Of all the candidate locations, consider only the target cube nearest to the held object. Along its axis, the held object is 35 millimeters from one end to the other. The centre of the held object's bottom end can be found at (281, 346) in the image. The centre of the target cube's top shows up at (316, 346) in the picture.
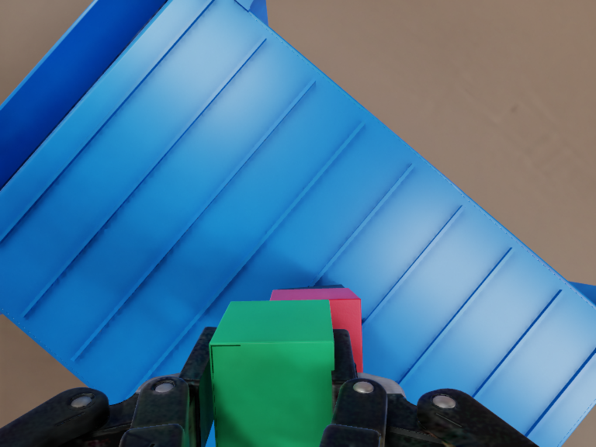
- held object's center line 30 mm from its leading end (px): (274, 390)
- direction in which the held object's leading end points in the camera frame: [0.03, -0.17, 0.99]
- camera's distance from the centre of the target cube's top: 18.0 cm
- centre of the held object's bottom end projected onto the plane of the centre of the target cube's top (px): (281, 340)
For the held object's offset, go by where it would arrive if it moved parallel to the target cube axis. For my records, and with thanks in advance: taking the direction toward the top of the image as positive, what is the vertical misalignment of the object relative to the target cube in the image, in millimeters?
+2 mm
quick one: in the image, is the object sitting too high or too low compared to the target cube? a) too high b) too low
a
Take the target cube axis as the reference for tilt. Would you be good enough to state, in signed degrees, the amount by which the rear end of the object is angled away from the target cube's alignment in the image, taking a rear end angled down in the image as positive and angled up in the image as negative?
+11°
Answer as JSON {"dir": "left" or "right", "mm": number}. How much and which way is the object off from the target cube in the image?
{"dir": "left", "mm": 13}
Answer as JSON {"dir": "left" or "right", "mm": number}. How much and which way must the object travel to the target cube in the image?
{"dir": "right", "mm": 13}
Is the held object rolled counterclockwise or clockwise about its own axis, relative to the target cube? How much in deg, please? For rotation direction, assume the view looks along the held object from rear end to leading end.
0 degrees
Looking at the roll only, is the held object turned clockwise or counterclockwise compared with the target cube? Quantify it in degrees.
0 degrees
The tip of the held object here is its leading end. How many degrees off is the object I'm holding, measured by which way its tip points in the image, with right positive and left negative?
3°
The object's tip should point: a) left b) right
a
